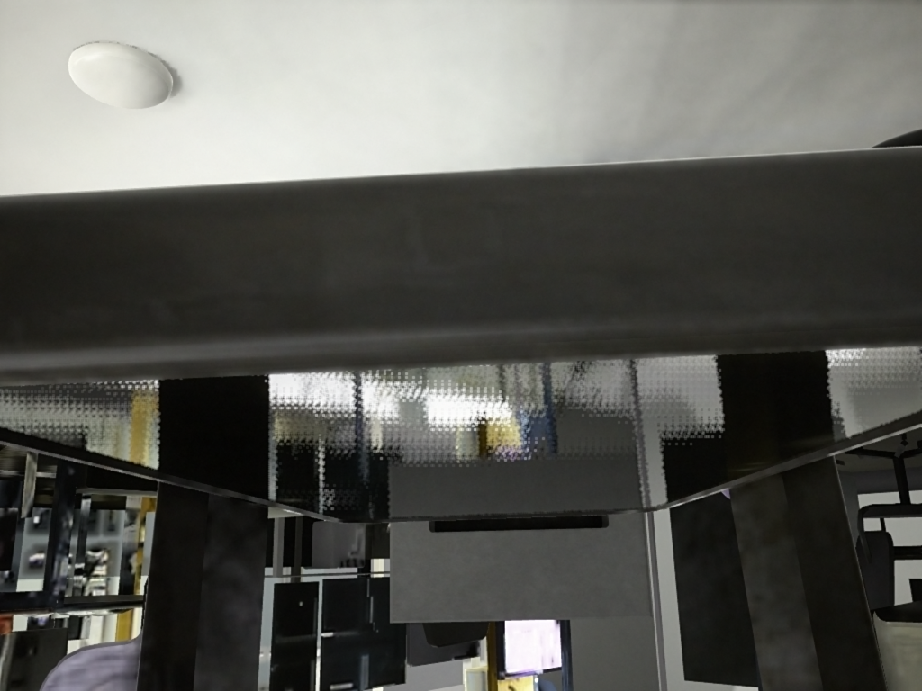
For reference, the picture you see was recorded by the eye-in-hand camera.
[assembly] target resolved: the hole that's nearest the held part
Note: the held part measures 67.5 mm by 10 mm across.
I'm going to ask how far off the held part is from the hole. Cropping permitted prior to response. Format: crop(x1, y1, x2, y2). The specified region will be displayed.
crop(350, 170, 780, 600)
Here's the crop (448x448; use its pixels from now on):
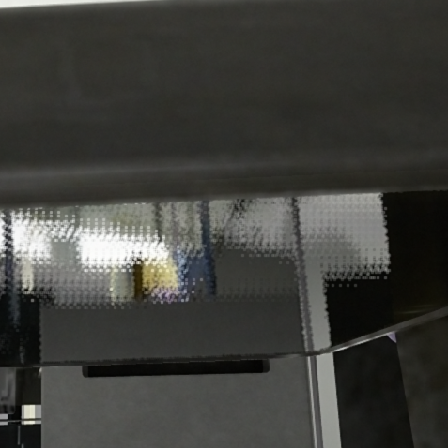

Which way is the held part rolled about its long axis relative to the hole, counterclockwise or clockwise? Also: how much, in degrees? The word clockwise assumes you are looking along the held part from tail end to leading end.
1° counterclockwise

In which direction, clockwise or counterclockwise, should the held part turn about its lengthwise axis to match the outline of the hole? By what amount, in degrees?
1° clockwise

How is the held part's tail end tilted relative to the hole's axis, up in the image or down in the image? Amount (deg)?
0°

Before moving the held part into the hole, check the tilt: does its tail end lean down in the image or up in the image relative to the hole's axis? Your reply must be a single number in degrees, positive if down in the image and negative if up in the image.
0

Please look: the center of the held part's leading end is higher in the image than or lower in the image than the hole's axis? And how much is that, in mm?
4.2 mm lower

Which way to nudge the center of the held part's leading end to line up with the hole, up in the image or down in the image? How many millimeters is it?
4.2 mm up

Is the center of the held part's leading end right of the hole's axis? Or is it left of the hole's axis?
left

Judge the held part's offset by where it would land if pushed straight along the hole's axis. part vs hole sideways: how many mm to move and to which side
5.2 mm, right

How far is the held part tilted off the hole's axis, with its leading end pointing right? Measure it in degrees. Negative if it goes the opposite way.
-1

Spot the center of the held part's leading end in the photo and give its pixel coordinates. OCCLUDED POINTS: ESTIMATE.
(151, 339)

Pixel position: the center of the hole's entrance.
(174, 358)

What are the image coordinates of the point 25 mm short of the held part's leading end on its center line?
(150, 327)

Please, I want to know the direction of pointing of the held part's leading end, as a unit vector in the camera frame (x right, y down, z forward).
[0.05, 0.27, 0.96]

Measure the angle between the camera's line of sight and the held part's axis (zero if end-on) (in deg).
5

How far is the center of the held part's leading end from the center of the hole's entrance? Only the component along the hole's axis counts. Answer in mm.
Hard to tell from nearly end-on: roughly 118 to 150 mm. A side view would settle it.

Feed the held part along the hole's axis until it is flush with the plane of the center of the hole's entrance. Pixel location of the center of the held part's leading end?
(161, 370)

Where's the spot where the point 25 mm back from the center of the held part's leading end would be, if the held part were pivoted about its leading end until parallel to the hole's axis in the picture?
(148, 327)
